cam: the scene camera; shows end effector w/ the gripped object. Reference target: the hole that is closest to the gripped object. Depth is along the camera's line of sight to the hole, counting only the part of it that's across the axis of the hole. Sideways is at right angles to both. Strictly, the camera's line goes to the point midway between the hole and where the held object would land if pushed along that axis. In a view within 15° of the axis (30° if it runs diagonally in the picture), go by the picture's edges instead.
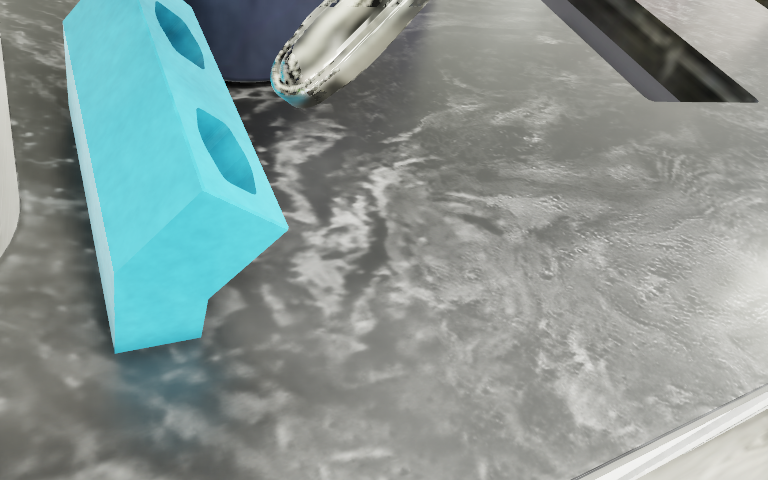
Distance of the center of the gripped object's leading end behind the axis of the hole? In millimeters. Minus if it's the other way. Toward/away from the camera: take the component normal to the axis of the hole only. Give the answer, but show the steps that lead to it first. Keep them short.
Leading end at (280, 94), hole at (226, 150)
Gap along the axis ≈ 18.2 mm
Pushed straight in, it lands at (227, 145)
Its miss has a component of 4.5 px away from the viewer
Scale that way ≈ 1.49 px/mm
Offset = 4.5 / 1.49 = 3.0 mm
Answer: 3.0
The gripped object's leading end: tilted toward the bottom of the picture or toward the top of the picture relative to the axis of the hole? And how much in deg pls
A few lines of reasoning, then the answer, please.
Leading end at (280, 94)
20 mm back along its center line: (343, 35)
If it were straight, that would be at (342, 34)
The difference has a component of 1.1 px toward the bottom of the picture
At about 4.68 px/mm, that's 1.1 / 4.68 = 0.2 mm
Its tail end leans asin(0.2 / 20) = 1° that way, so its leading end points toward the top of the picture
Answer: up, 1°
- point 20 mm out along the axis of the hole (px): (285, 93)
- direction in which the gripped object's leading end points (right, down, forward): [-0.76, 0.60, 0.26]
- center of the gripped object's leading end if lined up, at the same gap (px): (279, 98)
